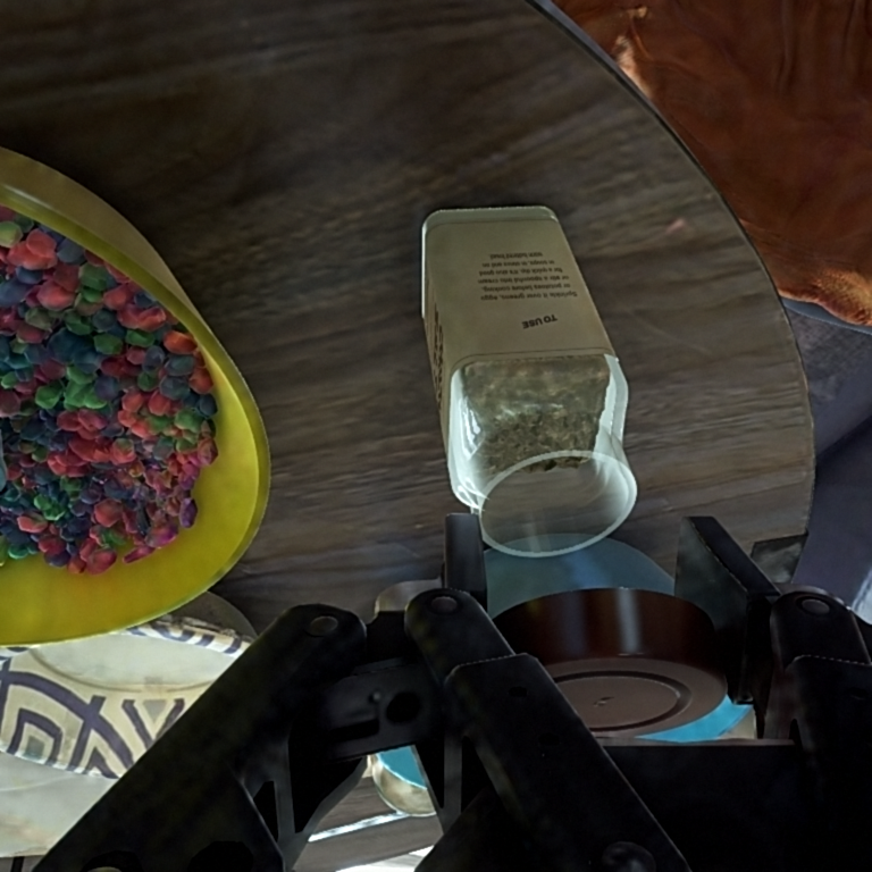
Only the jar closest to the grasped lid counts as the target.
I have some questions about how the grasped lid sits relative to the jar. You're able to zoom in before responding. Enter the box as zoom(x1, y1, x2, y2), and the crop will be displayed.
zoom(280, 362, 790, 872)
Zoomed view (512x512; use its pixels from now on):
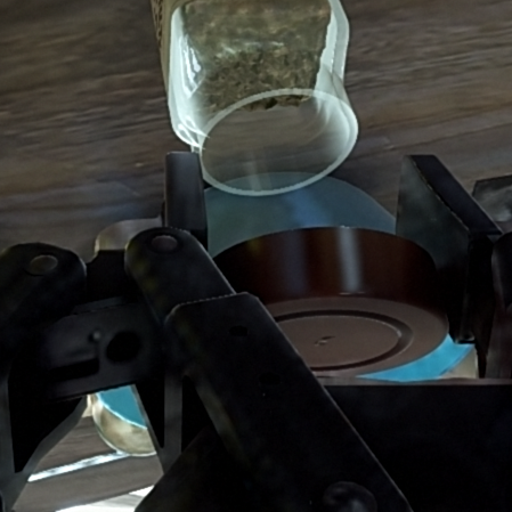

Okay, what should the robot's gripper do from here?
Tilt the grasped lid's tail end 9° to the right and 4° toward the viewer, pivoting on its leading end. Shift the grasped lid 6 mm away from the viewer. Then push it straight on.
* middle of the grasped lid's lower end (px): [314, 278]
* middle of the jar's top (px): [275, 146]
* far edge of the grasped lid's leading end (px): [327, 320]
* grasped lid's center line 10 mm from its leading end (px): [321, 330]
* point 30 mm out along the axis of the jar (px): [307, 259]
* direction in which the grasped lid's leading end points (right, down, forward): [0.01, -0.79, 0.62]
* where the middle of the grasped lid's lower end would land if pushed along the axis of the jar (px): [272, 129]
